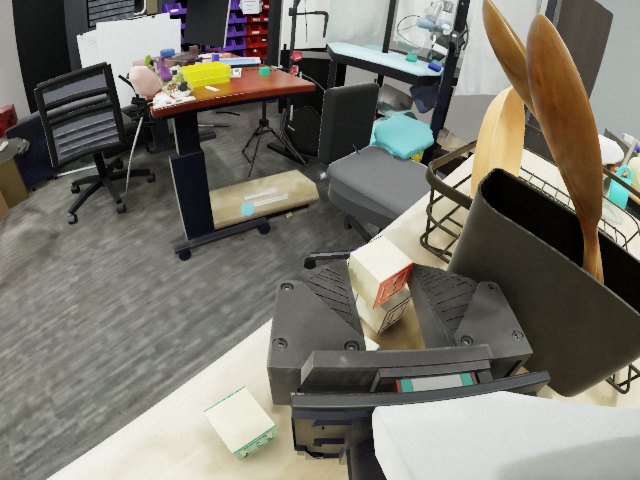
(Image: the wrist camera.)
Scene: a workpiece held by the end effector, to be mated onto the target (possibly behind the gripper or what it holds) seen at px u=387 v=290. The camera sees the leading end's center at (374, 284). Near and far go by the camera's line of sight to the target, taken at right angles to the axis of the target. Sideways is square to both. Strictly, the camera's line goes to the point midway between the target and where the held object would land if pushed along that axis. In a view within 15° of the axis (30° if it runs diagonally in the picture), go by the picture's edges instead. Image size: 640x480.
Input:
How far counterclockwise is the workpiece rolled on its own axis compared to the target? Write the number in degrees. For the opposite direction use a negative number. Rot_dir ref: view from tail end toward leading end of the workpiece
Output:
-1.6
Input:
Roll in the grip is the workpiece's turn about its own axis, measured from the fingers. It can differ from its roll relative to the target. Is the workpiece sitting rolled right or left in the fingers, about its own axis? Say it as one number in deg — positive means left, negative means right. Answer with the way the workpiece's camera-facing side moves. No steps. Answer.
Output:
-35.1
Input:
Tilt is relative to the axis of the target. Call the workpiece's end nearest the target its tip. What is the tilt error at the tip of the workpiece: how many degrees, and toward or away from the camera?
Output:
4.3° away from the camera
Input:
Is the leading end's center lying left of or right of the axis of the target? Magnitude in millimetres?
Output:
left, 10 mm
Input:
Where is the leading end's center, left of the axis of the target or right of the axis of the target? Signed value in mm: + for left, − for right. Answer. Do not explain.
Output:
10
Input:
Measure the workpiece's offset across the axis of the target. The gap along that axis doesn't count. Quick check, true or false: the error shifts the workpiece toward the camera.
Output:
True
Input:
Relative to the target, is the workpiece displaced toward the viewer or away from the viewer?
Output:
Toward the viewer
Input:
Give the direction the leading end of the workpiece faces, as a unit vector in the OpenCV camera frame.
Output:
[-0.03, 0.71, 0.71]
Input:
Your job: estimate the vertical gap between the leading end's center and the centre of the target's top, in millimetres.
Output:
11 mm
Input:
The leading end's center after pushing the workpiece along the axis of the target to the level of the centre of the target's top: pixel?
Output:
(371, 294)
